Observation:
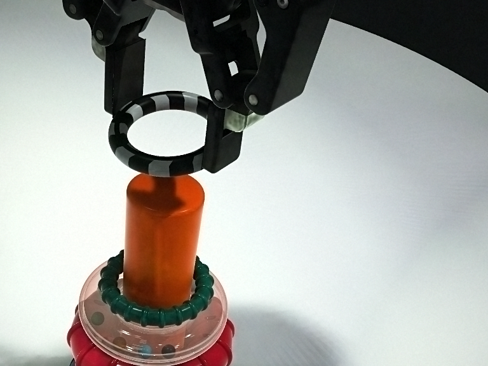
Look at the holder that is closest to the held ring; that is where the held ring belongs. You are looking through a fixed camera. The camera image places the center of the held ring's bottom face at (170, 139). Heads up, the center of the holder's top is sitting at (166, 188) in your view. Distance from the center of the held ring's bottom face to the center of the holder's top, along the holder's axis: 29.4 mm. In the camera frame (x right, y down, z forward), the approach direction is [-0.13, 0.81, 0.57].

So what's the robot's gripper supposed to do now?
Tilt the held ring's rear end 7 deg right and 8 deg to the far side, pivoting on its leading end. Then slide it straight on.
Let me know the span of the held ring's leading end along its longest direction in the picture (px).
116
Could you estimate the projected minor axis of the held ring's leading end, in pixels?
75
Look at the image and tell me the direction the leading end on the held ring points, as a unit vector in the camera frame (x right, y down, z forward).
[-0.01, 0.73, 0.69]
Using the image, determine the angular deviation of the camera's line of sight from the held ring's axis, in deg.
50
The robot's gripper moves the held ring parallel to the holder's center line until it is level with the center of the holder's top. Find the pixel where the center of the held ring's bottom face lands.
(165, 187)
